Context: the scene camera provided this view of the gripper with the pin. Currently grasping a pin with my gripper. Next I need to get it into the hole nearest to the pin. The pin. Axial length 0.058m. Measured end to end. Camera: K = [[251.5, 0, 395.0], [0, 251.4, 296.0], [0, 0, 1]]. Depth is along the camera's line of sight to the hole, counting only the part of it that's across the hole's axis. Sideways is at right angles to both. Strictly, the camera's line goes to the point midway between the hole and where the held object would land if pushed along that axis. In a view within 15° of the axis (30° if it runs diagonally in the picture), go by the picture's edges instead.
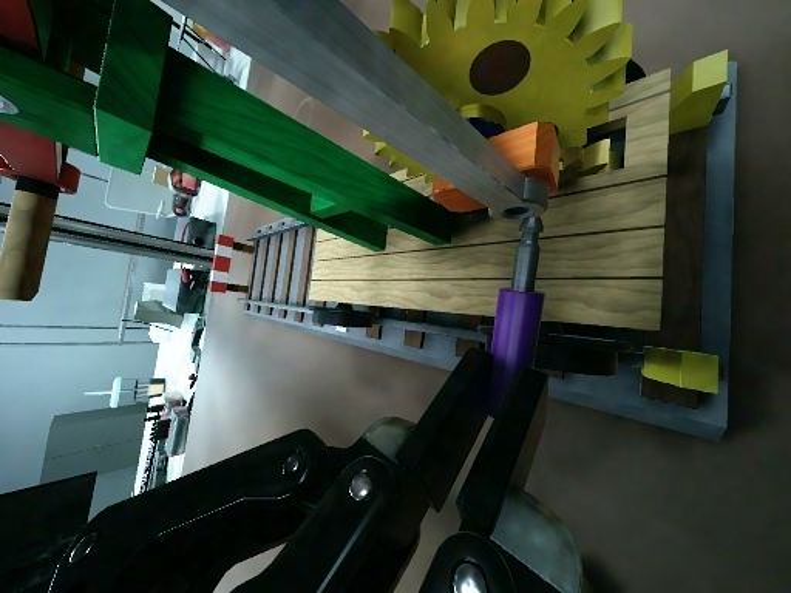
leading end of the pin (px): (532, 218)
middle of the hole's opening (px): (516, 213)
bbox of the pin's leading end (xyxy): [521, 216, 543, 219]
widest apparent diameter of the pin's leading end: 22 px
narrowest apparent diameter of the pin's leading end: 3 px
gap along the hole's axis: 2.1 mm
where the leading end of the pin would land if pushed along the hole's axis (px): (533, 210)
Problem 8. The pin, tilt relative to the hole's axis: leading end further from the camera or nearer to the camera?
nearer
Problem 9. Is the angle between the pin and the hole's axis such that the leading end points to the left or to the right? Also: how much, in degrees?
4° right
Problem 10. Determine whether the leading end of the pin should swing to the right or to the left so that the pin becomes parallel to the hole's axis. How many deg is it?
4° left
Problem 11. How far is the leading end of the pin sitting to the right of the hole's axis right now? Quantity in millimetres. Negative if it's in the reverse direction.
+4.0
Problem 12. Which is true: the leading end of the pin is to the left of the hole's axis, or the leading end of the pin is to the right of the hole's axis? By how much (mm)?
4.0 mm right
